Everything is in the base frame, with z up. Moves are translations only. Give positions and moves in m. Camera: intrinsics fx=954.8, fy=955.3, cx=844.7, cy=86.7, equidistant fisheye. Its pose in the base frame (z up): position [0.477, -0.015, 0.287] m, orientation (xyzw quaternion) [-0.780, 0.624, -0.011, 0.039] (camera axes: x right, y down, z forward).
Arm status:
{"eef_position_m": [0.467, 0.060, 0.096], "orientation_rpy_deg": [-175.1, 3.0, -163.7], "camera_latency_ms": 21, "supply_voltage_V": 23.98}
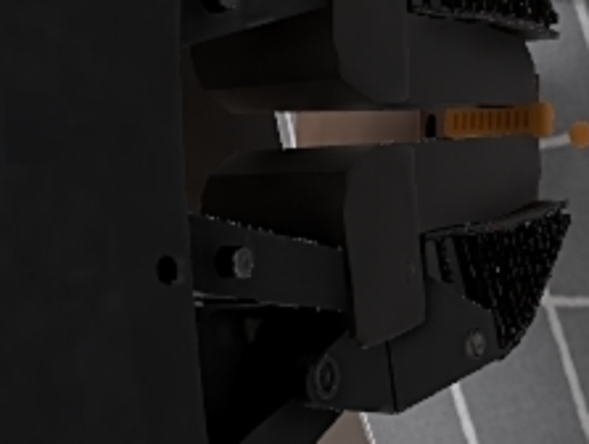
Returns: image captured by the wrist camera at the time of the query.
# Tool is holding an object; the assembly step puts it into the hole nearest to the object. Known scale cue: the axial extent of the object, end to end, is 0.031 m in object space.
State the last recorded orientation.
[-175.1, 3.0, -163.7]
